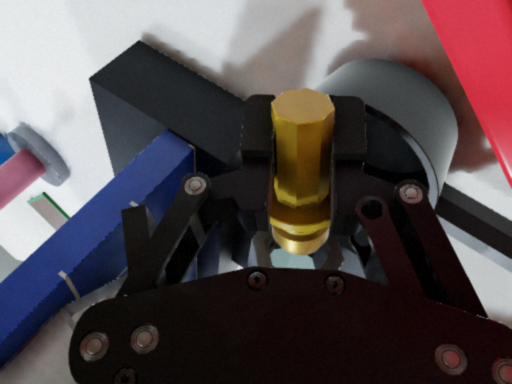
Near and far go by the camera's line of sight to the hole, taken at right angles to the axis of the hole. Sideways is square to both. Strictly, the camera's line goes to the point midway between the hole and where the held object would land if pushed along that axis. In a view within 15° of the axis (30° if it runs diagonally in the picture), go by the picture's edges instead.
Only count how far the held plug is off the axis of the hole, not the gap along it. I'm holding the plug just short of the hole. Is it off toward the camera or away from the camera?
It's off away from the camera.

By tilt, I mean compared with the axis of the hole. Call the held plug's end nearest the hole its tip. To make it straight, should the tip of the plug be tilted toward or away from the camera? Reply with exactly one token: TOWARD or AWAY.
AWAY

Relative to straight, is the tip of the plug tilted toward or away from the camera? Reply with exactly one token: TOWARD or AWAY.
TOWARD

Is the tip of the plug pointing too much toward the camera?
Yes

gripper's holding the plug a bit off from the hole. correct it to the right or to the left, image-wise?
to the right

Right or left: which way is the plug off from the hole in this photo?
It's off to the left.

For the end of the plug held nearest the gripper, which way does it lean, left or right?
left

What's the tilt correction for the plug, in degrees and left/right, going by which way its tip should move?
12.4° left
